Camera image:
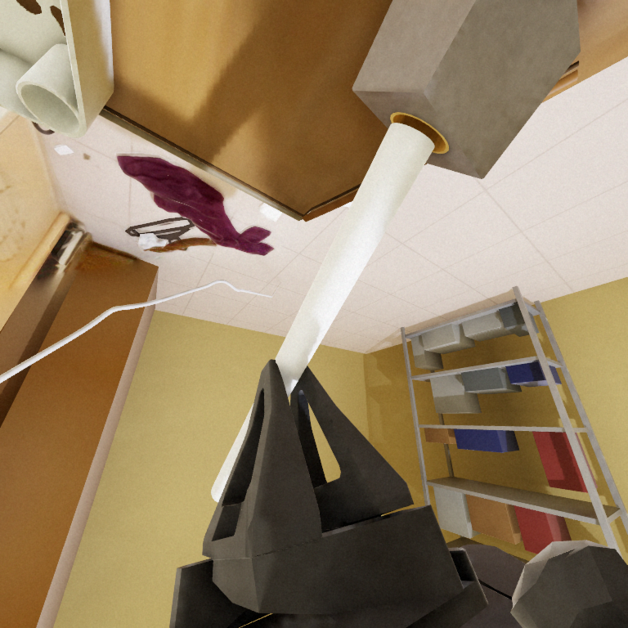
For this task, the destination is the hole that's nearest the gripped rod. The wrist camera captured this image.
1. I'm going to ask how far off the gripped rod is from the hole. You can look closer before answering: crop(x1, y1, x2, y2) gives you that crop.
crop(270, 30, 490, 250)
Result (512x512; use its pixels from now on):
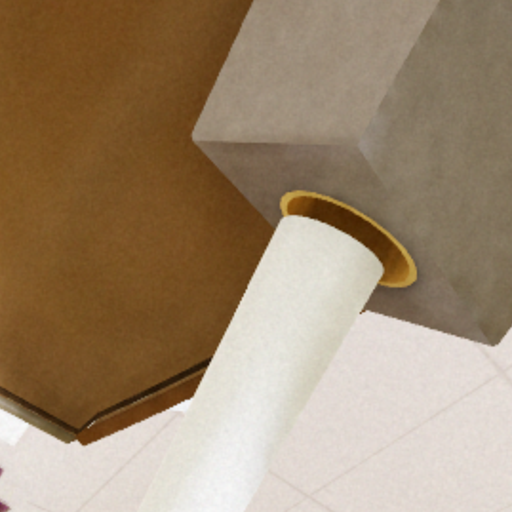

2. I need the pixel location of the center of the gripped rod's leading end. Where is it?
[331, 248]

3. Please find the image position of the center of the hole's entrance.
[346, 242]

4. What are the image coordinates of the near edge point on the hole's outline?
[362, 217]

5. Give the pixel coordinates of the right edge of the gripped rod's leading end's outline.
[381, 275]

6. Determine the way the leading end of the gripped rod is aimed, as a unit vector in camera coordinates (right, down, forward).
[0.42, -0.79, -0.44]

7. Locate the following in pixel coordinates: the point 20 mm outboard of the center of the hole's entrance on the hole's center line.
[269, 370]

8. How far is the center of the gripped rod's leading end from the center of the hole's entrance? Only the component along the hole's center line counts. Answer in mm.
2.7 mm

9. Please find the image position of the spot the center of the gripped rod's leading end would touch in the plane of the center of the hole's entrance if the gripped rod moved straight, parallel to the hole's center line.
[342, 228]

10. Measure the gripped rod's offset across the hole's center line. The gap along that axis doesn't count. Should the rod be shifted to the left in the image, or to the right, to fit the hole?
It should be shifted to the right.

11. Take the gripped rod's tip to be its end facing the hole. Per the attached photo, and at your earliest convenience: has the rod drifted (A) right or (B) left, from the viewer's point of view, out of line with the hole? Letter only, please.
B

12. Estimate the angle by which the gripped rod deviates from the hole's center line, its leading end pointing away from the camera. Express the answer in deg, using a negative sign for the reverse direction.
-1.3

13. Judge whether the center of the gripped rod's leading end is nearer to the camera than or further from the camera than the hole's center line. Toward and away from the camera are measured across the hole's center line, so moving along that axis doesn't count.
nearer

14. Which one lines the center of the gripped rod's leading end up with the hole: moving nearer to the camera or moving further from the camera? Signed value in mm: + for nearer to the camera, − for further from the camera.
-3.8

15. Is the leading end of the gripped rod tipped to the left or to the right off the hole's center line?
left

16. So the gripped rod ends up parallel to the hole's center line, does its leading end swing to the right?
yes

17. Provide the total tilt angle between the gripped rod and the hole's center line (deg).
3.5°
